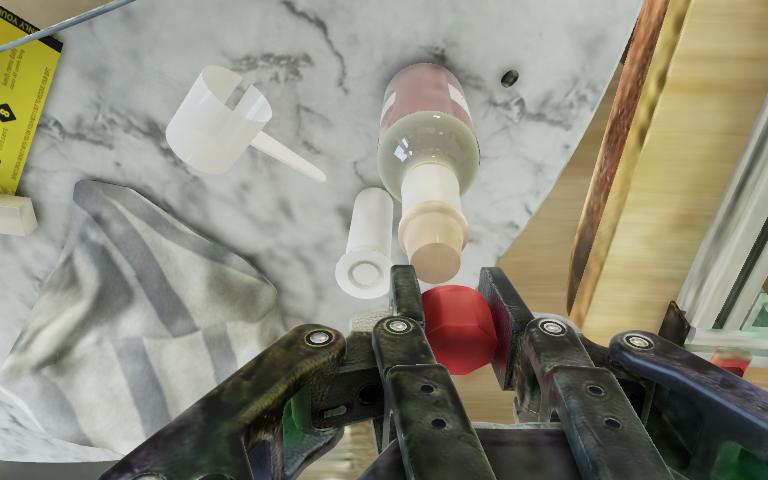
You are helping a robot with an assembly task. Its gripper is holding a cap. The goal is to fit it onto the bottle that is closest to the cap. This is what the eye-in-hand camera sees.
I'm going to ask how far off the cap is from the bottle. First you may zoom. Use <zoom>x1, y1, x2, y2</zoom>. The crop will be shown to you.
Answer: <zoom>330, 190, 520, 380</zoom>
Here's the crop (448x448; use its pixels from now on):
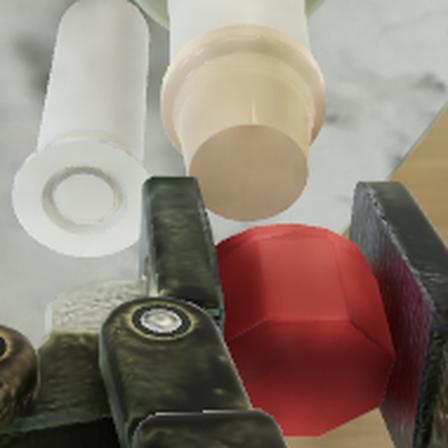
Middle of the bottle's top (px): (248, 174)
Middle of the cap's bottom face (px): (279, 287)
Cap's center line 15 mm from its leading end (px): (294, 383)
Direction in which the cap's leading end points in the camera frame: [-0.03, -0.66, 0.75]
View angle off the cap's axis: 50°
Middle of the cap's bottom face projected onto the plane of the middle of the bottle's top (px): (267, 169)
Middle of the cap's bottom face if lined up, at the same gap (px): (256, 292)
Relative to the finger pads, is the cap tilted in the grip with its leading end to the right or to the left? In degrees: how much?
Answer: 0°
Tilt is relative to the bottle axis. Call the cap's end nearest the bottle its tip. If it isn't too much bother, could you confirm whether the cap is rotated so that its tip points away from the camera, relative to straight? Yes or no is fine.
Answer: No
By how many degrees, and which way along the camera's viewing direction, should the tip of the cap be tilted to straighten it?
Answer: 9° away from the camera
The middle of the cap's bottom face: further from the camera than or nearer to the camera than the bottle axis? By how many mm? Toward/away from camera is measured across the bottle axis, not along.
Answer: Nearer, 0.6 mm
